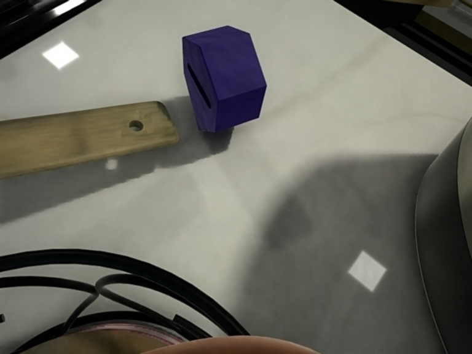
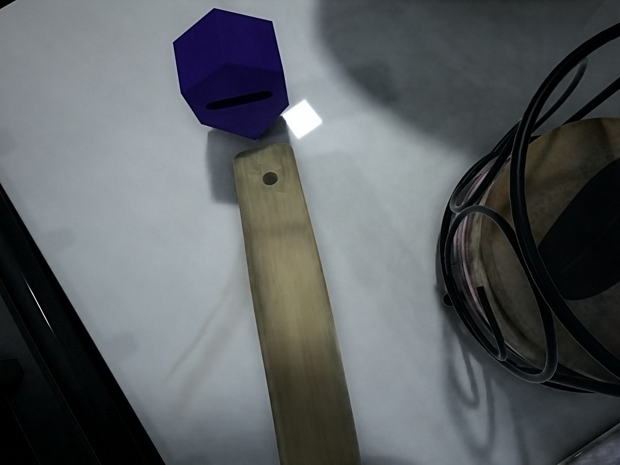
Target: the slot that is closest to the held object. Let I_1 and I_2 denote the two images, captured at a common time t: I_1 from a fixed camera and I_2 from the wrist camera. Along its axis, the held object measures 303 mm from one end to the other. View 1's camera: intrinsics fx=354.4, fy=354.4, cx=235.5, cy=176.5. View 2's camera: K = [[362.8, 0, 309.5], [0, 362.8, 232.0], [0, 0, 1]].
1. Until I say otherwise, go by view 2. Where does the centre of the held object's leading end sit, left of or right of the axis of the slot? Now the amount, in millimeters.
right, 5.2 mm
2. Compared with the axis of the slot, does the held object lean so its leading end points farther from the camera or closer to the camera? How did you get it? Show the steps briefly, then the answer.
If it were straight, the held object would be seen about 64° from end-on
It's seen about 49° from end-on
Its tail end leans 64 - 49 = 15° closer to the camera, so its leading end points farther from the camera
Answer: farther
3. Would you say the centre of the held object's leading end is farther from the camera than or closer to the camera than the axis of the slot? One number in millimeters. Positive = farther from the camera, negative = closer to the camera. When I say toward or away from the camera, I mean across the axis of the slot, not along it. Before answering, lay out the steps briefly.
View 2: leading end at [261, 150], slot at [239, 100]
View 1: leading end at [170, 121], slot at [198, 85]
Let g be the gap along the axis, d the offset away from view 2's camera, and s the offset to the right in view 2
s ≈ 5.2 mm
In view 2 it looks 21.3 mm out along the axis: 0.83 g + 0.55 d - 0.01 s = 21.3
In view 1 it looks 12.1 mm across the axis (down is positive): 0.56 d + 0.83 s = 12.1
Solving: g = 16.5 mm, d = 13.9 mm
Answer: +13.9
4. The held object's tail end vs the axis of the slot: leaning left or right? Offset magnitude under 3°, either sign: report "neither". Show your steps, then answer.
Leading end at [261, 150]
50 mm back along its center line: [281, 252]
If it were straight, that would be at [284, 261]
The difference has a component of 1.3 px left
At about 2.57 px/mm, that's 1.3 / 2.57 = 0.5 mm
Its tail end leans asin(0.5 / 50) = 1° that way, so its leading end points right
Answer: neither
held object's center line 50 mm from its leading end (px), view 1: [57, 139]
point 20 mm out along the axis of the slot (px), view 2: [248, 145]
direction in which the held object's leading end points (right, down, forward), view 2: [-0.21, -0.86, 0.46]
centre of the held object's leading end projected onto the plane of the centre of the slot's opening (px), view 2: [255, 116]
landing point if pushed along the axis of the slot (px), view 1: [201, 111]
